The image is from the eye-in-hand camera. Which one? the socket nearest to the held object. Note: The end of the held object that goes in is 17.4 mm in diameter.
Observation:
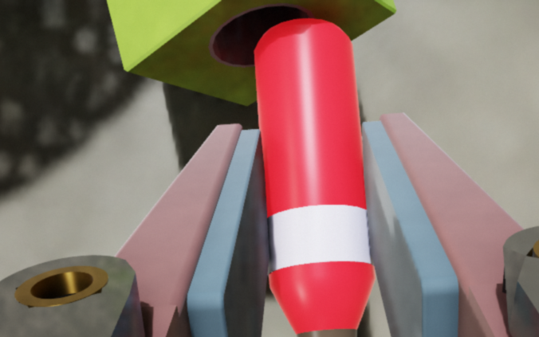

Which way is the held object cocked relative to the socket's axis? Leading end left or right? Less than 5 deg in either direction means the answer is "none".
right

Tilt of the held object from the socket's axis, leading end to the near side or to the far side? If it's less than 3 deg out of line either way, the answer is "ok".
ok

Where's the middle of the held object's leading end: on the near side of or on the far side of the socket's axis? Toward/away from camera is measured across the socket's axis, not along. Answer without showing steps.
far side

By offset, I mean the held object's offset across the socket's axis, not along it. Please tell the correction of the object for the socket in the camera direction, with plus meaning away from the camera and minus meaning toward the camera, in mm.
-0.7 mm

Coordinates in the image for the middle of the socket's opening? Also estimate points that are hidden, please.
(263, 37)

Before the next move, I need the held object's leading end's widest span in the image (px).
95

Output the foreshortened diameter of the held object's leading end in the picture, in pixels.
49

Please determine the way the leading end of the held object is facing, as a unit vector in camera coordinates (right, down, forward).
[-0.08, -0.98, 0.20]

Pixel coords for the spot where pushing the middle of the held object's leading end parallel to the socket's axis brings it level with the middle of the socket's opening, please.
(298, 28)

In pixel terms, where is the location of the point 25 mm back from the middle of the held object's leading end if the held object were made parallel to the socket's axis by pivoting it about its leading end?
(342, 169)
